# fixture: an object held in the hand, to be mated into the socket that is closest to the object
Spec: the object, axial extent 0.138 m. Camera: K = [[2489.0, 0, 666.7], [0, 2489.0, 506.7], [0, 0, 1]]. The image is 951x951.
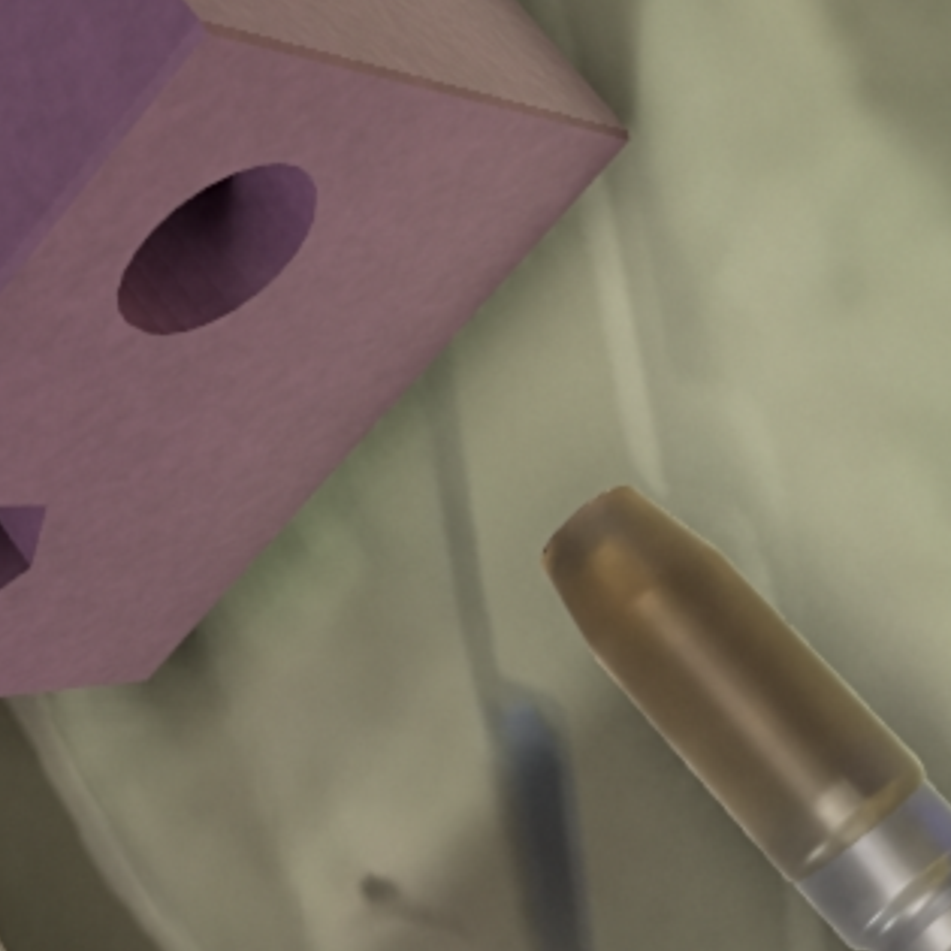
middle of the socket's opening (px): (220, 251)
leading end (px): (582, 522)
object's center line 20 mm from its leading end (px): (861, 830)
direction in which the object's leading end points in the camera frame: [-0.65, -0.71, 0.27]
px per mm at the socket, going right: 20.1
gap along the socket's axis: 22 mm
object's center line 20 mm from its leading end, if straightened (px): (840, 846)
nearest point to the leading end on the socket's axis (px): (478, 586)
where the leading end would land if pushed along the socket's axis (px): (323, 197)

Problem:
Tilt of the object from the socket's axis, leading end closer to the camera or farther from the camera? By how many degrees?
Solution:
closer, 1 degree

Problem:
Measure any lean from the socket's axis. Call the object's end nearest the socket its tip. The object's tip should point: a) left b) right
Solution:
b

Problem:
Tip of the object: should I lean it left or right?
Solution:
Right.

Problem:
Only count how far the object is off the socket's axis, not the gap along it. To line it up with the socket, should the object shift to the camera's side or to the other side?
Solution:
the camera's side

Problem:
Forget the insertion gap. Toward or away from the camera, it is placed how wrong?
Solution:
Too far away from the camera
